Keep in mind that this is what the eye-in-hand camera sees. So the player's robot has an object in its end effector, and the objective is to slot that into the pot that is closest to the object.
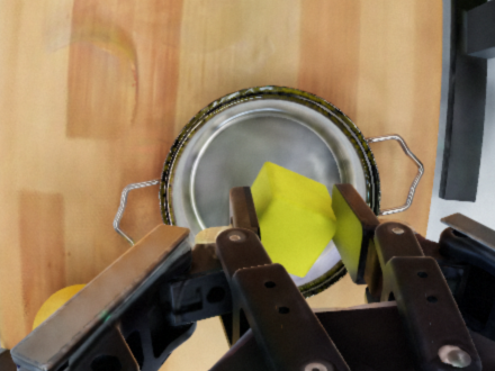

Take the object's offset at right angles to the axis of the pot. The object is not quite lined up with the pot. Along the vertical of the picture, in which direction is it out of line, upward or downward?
Upward

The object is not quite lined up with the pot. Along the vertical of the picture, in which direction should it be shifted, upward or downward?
Downward

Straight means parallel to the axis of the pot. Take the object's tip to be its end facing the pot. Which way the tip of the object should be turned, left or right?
It should be turned to the right.

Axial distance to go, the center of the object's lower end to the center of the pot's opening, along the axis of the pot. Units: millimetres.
Hard to tell when looking along the axis: about 0 to 19 mm. A side view would help.

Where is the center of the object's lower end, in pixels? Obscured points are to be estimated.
[280, 200]

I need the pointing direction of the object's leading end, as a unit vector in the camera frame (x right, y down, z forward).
[0.00, -0.51, 0.86]

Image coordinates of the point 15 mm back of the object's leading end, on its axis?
[285, 219]

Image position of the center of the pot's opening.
[270, 199]

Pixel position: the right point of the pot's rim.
[377, 201]

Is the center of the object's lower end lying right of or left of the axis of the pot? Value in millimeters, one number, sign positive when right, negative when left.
+3.6

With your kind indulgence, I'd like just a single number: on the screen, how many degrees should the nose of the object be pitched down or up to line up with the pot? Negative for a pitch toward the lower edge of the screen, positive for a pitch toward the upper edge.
-21.1°

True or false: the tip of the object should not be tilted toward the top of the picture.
True

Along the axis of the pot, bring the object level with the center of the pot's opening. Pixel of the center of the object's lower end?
[279, 196]
